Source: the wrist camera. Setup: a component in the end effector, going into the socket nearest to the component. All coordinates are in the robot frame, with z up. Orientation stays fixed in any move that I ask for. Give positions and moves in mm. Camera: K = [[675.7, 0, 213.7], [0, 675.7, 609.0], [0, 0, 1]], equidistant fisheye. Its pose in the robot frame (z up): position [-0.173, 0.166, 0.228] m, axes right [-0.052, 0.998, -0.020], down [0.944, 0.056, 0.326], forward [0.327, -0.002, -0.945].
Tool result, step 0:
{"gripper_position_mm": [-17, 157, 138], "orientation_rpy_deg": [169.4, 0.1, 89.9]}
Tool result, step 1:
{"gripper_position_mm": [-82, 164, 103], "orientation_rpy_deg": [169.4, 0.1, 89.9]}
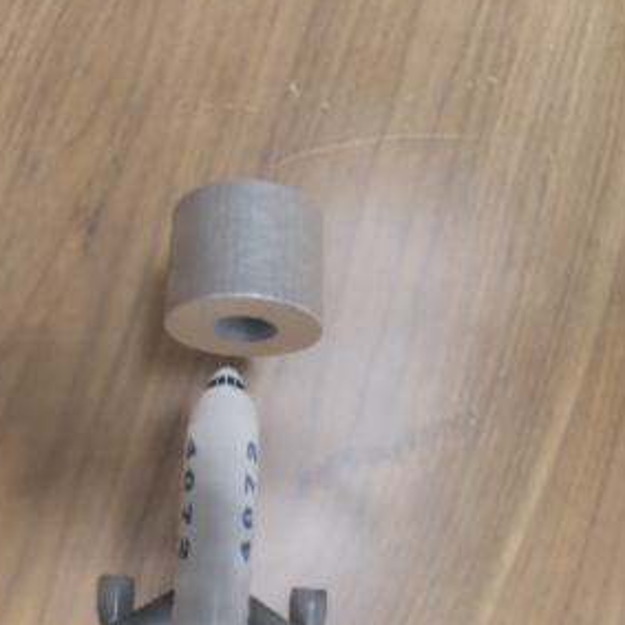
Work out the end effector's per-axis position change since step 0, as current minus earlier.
[-65, 7, -35]

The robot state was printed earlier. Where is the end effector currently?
[-82, 164, 103]
